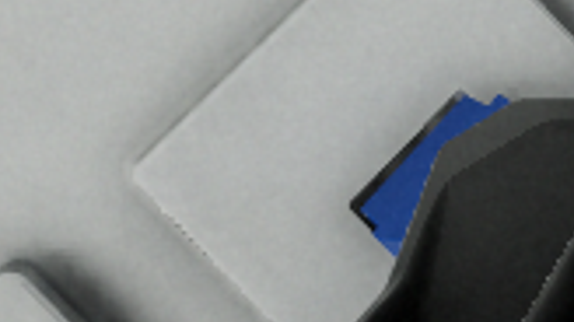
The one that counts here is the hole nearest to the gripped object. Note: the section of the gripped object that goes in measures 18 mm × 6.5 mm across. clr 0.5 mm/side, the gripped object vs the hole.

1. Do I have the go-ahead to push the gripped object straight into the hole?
No. Swing the gripped object's rear end 11° left and 11° toward the top of the picture, pivoting on its leading end. Then slide it straight in.
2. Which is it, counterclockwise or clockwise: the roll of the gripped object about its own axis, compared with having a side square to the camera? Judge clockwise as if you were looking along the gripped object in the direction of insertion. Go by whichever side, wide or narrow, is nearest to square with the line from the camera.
clockwise
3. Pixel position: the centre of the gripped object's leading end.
x=430, y=169
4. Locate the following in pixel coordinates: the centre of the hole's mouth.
x=426, y=168
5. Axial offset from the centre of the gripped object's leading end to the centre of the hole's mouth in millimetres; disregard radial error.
Unclear when looking along the axis: roughly 0 to 18 mm. A look from the side would settle it.
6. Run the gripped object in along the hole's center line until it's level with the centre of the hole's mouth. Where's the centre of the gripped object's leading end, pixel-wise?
x=424, y=166
